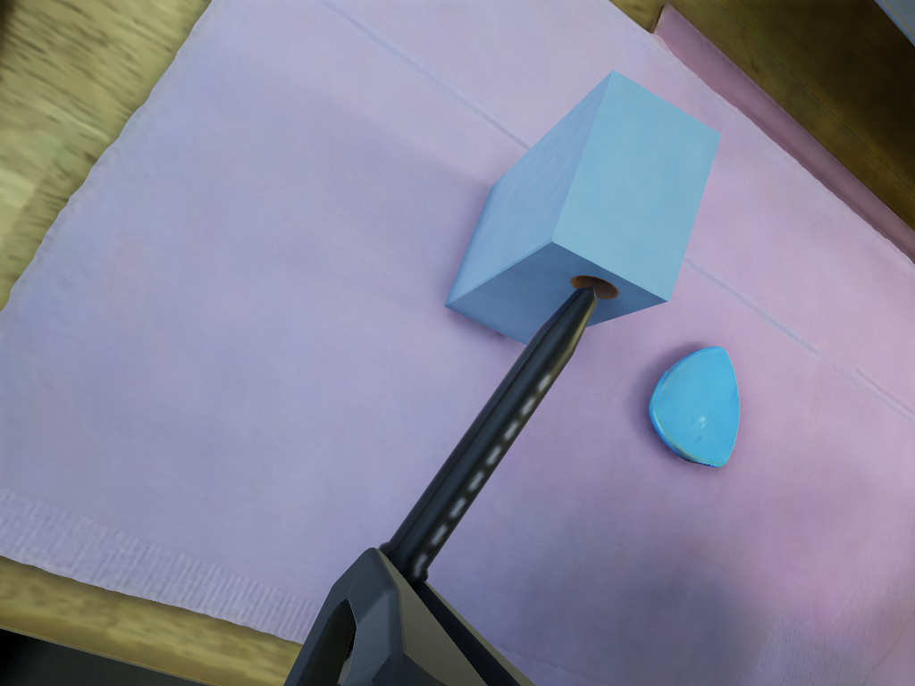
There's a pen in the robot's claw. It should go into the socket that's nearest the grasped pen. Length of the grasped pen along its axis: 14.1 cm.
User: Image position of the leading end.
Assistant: (593, 286)
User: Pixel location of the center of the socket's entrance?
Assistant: (594, 287)
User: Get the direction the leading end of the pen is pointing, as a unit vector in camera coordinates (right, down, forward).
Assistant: [0.57, -0.81, 0.13]
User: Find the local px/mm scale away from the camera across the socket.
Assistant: 1.5
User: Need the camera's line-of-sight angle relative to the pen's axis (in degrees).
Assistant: 73
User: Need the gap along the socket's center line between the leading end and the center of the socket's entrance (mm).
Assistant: 2.3
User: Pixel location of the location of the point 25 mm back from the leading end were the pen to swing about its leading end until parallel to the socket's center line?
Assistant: (560, 382)
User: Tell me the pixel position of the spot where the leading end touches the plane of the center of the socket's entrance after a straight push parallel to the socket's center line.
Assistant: (596, 278)
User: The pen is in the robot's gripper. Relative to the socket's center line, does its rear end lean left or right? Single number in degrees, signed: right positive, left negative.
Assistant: -15
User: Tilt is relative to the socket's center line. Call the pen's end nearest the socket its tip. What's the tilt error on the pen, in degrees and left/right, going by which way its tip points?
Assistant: 15° right
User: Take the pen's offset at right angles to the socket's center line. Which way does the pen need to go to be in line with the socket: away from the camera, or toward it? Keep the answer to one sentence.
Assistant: It needs to go away from the camera.
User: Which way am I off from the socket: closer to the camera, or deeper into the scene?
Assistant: Closer to the camera.
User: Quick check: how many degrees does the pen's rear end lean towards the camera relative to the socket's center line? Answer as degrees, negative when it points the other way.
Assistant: -4
